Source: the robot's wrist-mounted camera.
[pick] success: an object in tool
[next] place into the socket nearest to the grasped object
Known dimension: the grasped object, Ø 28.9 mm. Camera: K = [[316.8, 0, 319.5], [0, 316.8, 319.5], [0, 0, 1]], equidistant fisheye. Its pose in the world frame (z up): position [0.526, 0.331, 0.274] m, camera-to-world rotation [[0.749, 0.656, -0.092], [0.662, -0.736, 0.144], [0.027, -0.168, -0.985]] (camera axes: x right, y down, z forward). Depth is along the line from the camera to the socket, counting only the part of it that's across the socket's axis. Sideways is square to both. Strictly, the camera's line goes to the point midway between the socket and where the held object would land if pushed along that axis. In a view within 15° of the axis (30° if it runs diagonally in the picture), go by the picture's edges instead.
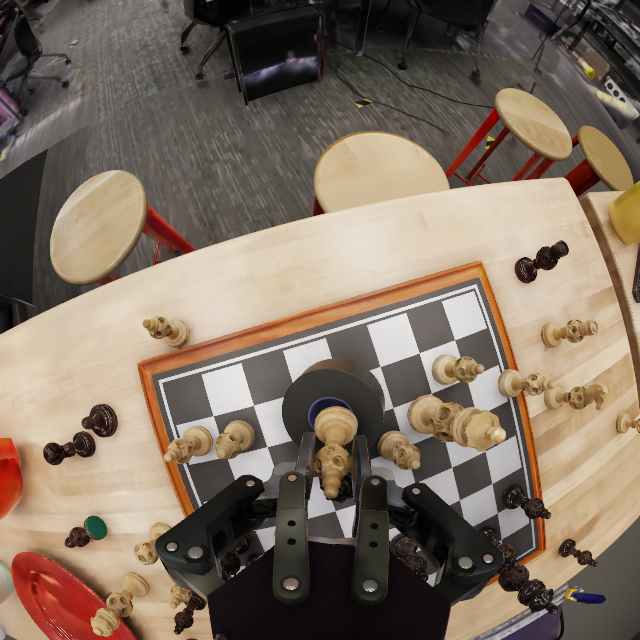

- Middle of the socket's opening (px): (330, 418)
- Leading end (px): (336, 423)
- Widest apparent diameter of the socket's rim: 44 px
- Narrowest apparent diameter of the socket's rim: 38 px
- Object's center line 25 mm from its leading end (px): (334, 445)
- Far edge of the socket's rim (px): (323, 435)
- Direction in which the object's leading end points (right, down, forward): [0.07, -0.26, 0.96]
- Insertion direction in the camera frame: [0.23, -0.13, 0.96]
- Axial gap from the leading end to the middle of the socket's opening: 0.7 cm
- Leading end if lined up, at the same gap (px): (328, 422)
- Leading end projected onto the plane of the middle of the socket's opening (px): (338, 418)
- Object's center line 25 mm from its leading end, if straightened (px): (328, 440)
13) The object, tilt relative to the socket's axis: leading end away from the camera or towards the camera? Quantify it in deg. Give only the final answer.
4 deg towards
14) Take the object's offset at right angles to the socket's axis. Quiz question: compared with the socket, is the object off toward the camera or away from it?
Toward it
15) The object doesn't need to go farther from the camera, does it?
Yes, it does.
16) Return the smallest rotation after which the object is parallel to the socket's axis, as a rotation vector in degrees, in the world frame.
[0, -11, -5]
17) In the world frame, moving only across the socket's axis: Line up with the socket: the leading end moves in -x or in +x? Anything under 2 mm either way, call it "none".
-x
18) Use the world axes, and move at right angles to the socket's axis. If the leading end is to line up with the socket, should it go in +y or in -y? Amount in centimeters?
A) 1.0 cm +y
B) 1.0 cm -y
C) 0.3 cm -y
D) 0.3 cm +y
C
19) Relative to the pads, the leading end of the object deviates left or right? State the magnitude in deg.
1 deg right
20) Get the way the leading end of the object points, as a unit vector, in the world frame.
[-0.20, 0.38, -0.90]
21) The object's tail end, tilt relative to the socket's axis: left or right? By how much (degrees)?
11 deg right
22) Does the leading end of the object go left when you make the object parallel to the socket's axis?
No
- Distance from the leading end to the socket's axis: 0.5 cm
